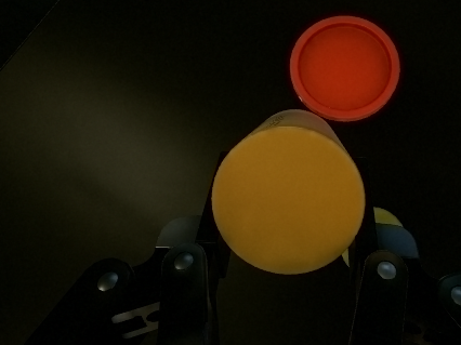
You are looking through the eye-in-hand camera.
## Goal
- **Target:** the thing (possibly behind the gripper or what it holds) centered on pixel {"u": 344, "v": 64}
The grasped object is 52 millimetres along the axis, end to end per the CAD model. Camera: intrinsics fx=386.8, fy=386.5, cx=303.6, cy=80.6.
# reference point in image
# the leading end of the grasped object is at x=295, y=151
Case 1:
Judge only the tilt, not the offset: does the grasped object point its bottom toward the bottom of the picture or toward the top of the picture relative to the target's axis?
up
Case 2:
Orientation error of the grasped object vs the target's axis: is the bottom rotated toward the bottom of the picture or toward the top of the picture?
up
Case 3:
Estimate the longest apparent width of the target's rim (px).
94
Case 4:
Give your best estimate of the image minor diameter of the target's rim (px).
87
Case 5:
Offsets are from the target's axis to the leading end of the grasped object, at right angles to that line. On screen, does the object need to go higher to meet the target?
Yes
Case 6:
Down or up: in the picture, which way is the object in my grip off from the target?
down
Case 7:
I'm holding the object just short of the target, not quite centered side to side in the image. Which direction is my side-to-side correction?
Rightward.
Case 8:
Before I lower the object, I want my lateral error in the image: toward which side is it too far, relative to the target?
The left.
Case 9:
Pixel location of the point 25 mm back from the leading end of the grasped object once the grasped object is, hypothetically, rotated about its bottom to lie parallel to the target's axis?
x=290, y=143
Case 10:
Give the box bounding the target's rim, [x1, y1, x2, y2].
[297, 22, 391, 109]
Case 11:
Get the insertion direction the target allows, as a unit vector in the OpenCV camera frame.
[0.06, 0.30, 0.95]
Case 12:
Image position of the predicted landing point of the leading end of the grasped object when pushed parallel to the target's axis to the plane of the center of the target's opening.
x=297, y=155
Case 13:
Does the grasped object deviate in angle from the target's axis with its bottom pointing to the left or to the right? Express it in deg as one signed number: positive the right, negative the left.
-2
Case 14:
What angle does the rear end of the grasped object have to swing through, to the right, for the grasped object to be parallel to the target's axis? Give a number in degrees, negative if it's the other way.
-2
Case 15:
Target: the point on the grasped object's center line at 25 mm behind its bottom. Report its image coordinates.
x=292, y=171
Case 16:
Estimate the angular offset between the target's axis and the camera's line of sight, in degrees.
20
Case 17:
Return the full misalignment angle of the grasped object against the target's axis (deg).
24
